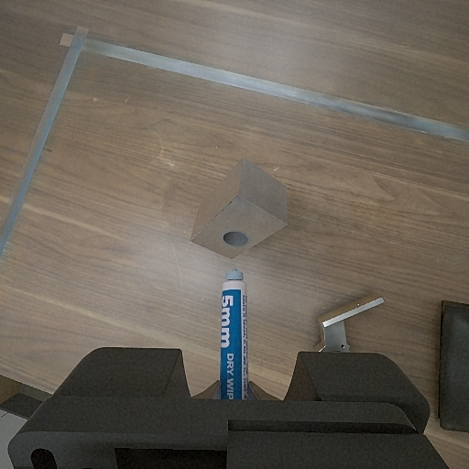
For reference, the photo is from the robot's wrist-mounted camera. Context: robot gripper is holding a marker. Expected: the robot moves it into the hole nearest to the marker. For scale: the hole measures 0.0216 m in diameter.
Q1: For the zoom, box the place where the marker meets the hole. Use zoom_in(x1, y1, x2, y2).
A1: zoom_in(130, 210, 320, 400)
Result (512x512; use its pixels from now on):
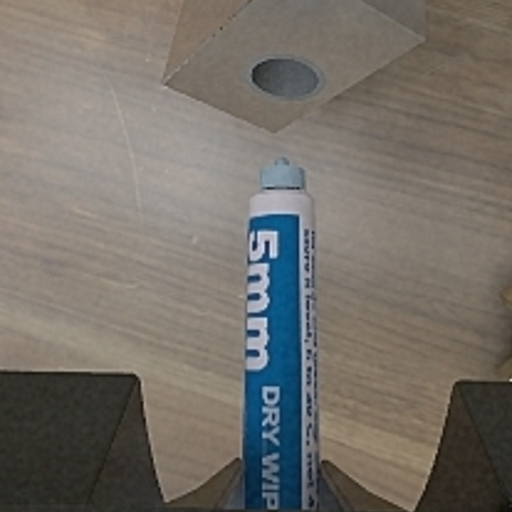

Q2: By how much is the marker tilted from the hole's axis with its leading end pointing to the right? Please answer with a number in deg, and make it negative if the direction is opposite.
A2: -6

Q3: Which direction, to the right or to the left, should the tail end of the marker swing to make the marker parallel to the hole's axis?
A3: left

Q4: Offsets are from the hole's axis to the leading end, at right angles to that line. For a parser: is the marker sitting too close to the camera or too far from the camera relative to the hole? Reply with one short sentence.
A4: It is too close to the camera.

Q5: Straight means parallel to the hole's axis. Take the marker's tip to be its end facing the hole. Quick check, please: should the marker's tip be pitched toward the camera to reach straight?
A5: No

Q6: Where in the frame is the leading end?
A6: (282, 156)

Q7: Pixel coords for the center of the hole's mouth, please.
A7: (284, 78)

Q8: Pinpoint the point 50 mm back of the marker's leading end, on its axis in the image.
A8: (281, 354)

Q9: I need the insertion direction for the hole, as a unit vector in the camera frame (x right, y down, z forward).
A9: [0.10, -0.81, 0.58]

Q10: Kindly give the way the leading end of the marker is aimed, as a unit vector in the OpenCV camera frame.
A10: [0.00, -0.90, 0.43]

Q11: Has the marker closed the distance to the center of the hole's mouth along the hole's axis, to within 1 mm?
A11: no

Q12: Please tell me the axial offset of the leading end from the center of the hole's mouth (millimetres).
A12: 31.1 mm
